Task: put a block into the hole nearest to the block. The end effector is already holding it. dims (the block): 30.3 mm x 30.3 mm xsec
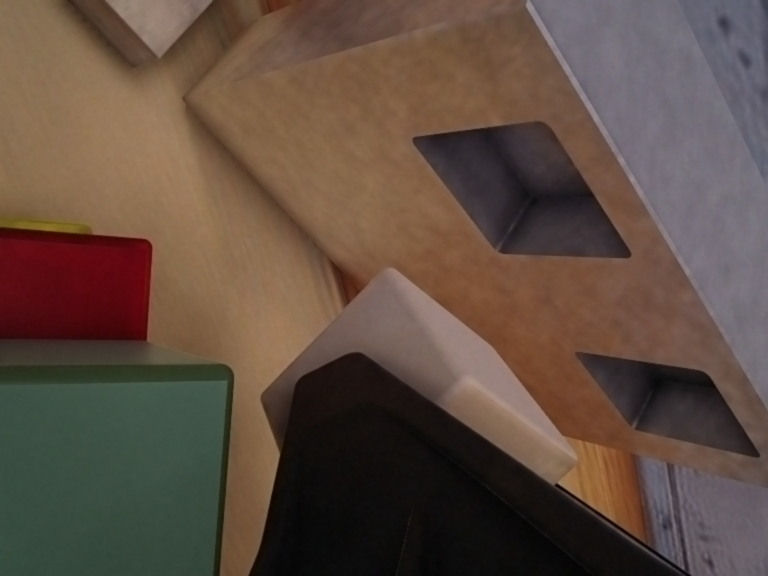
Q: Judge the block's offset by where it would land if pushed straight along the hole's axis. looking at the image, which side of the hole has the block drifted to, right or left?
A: right
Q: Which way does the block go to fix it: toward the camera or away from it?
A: Away from the camera, 6.0 mm.
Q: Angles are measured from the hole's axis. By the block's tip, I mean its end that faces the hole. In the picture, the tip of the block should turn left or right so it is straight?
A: left
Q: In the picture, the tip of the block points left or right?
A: right
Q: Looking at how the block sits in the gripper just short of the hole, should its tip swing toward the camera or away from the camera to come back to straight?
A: Its tip should swing 29° away from the camera.
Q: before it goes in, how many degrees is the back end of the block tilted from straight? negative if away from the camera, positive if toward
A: -29°
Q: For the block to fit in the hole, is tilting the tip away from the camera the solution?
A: Yes
